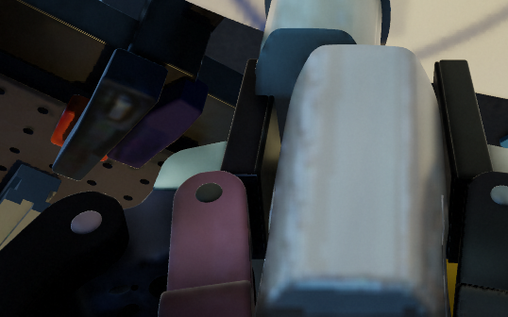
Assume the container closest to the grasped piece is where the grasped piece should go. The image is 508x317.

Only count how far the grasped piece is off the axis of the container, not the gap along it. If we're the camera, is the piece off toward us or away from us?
toward us
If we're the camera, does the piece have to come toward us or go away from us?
away from us
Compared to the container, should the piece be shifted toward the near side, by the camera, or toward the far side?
Toward the far side, 0.9 mm.
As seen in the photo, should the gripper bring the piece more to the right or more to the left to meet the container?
It should bring it more to the left.
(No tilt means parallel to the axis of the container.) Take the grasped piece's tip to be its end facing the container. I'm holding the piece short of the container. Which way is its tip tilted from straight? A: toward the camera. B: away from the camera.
B
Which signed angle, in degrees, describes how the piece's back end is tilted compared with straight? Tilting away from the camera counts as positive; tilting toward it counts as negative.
-2°
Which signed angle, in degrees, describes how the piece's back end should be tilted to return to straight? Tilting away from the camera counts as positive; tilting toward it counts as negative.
+2°
